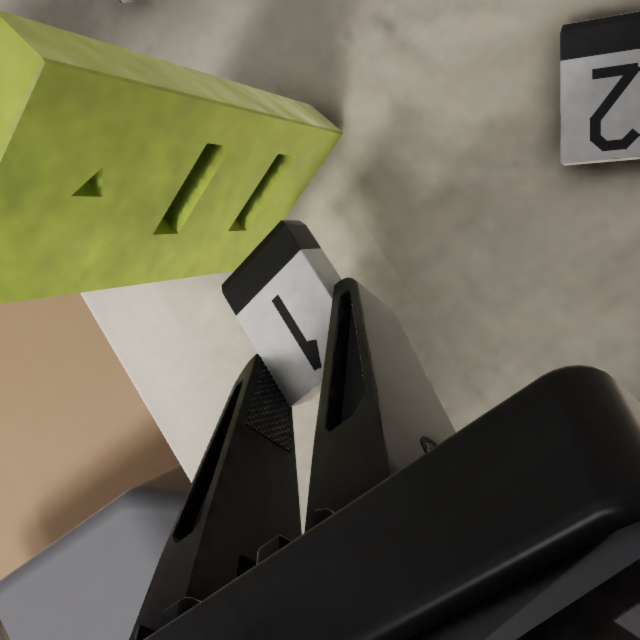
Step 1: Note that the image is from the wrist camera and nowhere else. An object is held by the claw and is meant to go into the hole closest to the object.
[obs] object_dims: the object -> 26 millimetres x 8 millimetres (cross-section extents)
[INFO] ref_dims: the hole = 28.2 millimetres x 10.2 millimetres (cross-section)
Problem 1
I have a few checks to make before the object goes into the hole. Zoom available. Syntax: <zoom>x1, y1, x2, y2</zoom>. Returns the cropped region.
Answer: <zoom>70, 80, 390, 400</zoom>
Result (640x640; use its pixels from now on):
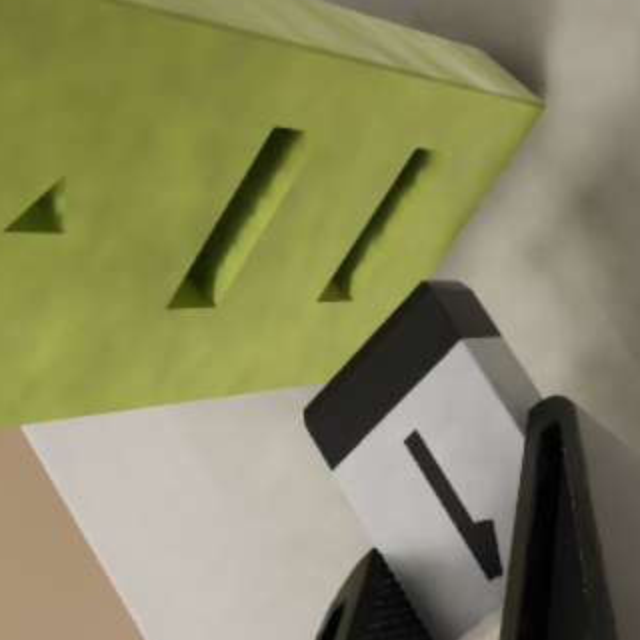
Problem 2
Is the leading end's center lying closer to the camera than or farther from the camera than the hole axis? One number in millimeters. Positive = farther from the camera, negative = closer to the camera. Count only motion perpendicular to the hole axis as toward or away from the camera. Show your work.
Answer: Leading end at (378, 346), hole at (243, 222)
Gap along the axis ≈ 25.9 mm
Pushed straight in, it lands at (237, 210)
Its miss has a component of 12.1 px closer to the camera
Scale that way ≈ 4.07 px/mm
Offset = 12.1 / 4.07 = 3.0 mm
Answer: -3.0
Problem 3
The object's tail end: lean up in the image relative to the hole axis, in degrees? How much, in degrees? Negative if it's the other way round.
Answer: -13
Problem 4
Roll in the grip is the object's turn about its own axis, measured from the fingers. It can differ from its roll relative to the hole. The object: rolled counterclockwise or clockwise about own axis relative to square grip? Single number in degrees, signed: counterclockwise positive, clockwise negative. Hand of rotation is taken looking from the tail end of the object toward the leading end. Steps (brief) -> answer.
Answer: Across its leading end, its midline runs from (318, 410) to (442, 276)
Square in the fingers, that would run from (309, 410) to (450, 277)
So it's rolled about 7° counterclockwise
Answer: 7
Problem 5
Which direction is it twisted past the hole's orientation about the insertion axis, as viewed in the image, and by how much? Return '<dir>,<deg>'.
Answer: counterclockwise,6
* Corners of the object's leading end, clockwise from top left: (421, 276), (463, 276), (339, 408), (296, 412)
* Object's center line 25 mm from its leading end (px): (484, 518)
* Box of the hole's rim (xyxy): [165, 126, 322, 309]
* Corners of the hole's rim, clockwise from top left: (274, 126), (322, 133), (215, 307), (165, 309)
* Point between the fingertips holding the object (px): (481, 507)
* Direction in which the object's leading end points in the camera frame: [-0.52, -0.82, 0.26]
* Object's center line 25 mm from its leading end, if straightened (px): (524, 487)
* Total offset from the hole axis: 3.0 mm
